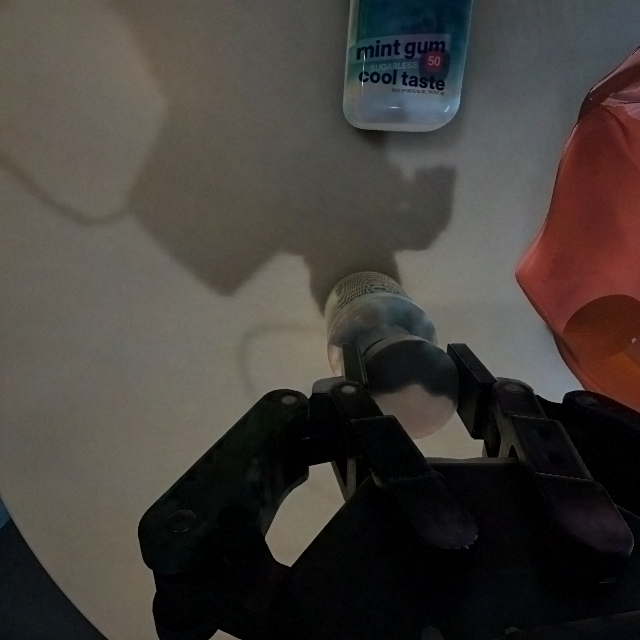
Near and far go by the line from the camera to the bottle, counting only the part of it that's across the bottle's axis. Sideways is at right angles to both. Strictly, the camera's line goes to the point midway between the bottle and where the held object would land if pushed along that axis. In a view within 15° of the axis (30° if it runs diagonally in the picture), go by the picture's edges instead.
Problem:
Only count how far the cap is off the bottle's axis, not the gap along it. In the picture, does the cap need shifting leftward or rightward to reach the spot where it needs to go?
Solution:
It needs shifting leftward.
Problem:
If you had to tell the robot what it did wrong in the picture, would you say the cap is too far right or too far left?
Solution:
I'd say it's too far right.
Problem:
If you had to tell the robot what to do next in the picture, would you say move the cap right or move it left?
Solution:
I'd say move it left.
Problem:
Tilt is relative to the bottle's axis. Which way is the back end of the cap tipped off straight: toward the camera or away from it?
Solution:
The back end is tipped toward the camera.
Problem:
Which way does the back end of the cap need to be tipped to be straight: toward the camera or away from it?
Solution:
The back end needs to be tipped away from the camera.
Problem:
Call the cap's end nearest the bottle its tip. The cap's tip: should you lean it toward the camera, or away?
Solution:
toward
